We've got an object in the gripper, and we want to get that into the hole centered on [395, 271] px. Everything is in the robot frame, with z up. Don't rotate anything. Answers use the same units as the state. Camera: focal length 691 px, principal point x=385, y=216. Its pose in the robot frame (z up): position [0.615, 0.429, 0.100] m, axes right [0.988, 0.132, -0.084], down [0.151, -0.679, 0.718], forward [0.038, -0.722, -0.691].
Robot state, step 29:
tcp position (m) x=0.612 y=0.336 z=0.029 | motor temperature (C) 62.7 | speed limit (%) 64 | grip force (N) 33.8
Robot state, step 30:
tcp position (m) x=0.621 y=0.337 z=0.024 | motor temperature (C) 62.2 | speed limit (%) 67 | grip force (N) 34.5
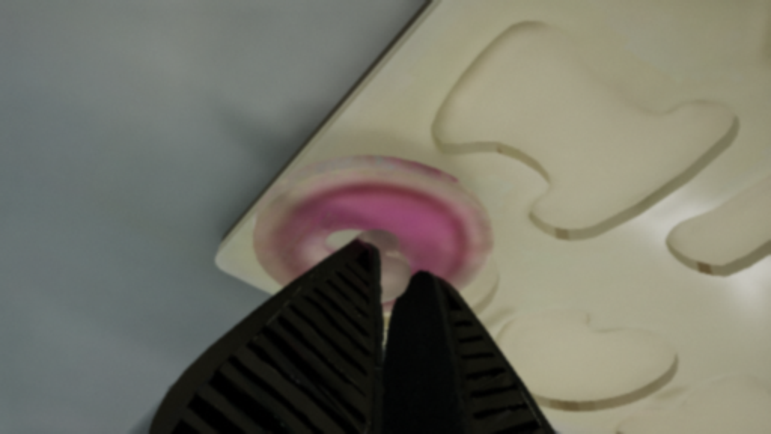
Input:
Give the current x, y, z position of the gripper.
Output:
x=0.621 y=0.337 z=0.024

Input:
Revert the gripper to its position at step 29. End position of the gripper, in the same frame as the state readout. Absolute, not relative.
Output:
x=0.612 y=0.336 z=0.029

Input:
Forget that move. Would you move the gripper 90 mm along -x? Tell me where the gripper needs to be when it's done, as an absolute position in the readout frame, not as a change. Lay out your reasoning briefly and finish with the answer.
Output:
Now at x=0.621 y=0.337 z=0.024
Move by x=-0.090 y=0.000 z=0.000
x: 0.621 - 0.090 = 0.531
y: 0.337 + 0.000 = 0.337
z: 0.024 + 0.000 = 0.024
Answer: x=0.531 y=0.337 z=0.024
